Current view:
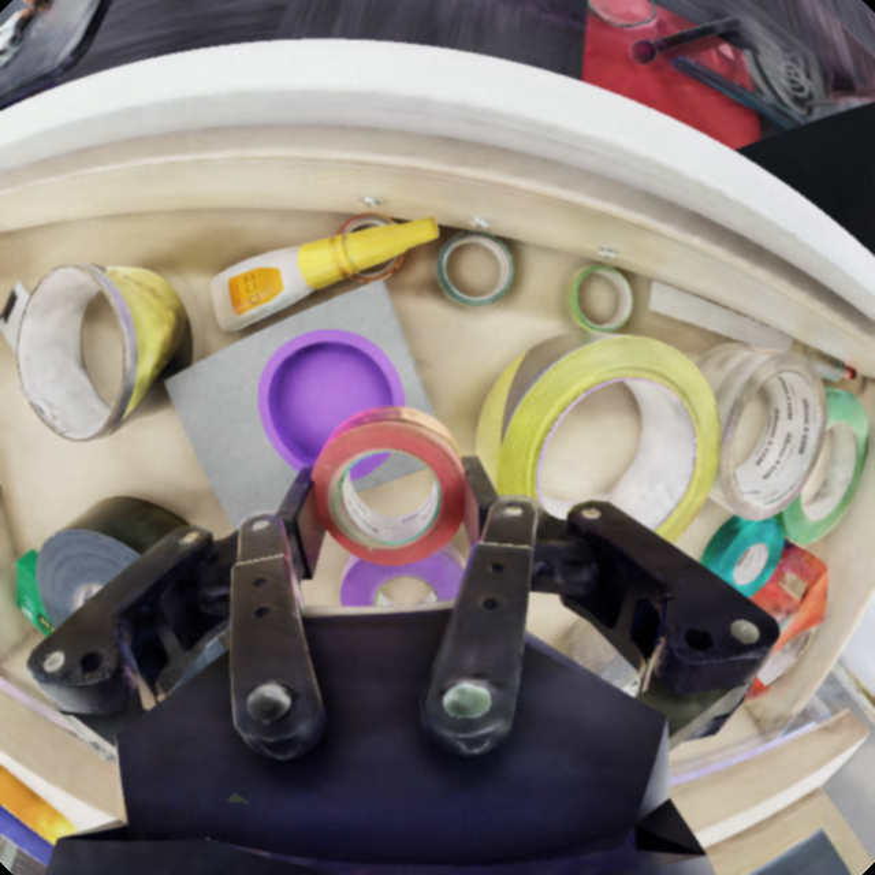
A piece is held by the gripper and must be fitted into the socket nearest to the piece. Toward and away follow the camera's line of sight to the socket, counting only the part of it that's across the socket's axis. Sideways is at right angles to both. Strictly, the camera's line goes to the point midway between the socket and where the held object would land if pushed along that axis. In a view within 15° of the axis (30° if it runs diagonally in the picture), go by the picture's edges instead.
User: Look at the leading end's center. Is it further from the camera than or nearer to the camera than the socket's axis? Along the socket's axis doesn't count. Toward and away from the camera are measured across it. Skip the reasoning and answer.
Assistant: Further
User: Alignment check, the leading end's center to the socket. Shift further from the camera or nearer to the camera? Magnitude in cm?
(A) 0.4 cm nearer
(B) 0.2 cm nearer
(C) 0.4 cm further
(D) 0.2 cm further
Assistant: A
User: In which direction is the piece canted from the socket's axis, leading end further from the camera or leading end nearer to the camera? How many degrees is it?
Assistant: 3° nearer
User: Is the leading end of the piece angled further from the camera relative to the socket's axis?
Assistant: No
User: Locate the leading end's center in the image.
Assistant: x=392, y=476
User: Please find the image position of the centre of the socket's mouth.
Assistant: x=328, y=409
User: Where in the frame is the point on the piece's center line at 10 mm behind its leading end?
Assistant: x=391, y=490
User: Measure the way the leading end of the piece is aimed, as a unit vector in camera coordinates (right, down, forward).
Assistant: [-0.08, -0.34, 0.94]
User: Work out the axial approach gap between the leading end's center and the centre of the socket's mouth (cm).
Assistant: 3.4
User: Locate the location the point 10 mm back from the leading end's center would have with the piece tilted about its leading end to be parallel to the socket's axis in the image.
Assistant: x=390, y=487
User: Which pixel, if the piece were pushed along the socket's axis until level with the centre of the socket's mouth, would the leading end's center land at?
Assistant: x=395, y=448
